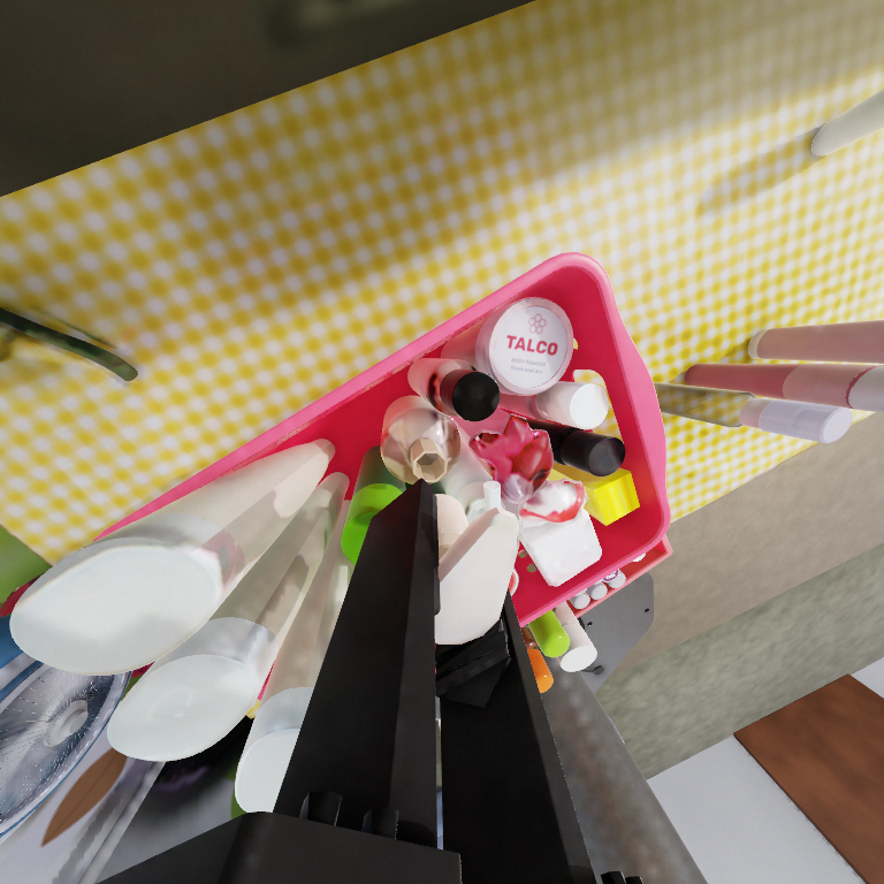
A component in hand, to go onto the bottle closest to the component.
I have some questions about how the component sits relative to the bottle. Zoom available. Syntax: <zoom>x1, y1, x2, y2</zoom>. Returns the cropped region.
<zoom>300, 410, 610, 720</zoom>
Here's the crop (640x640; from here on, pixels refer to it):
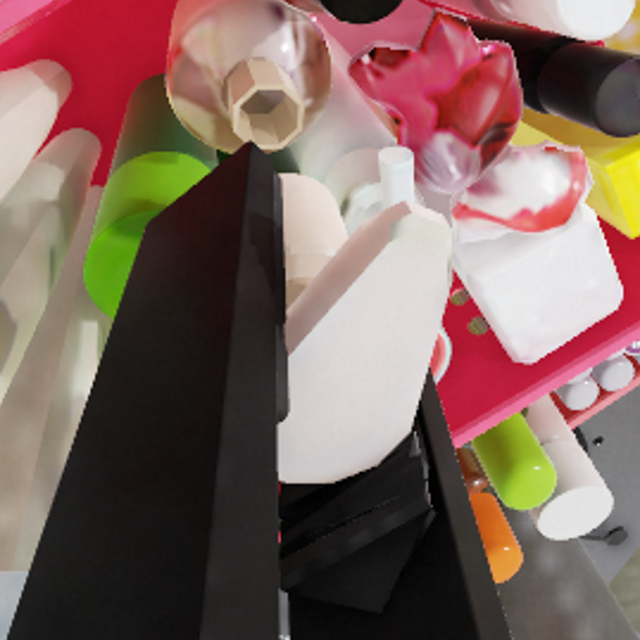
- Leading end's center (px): [284, 220]
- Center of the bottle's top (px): [269, 117]
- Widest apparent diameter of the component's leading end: 110 px
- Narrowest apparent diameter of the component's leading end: 89 px
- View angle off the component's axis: 38 degrees
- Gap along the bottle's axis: 33.1 mm
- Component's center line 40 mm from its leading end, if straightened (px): [328, 372]
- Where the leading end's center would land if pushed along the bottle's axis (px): [263, 151]

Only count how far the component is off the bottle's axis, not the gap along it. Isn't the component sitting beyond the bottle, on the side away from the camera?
Yes

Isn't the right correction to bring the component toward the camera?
Yes

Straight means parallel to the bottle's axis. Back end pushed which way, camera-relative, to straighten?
Toward the camera.

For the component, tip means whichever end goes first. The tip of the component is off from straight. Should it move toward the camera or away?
away

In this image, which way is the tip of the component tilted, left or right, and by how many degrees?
Right, 4 degrees

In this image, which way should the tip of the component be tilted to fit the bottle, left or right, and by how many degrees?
Left, 4 degrees
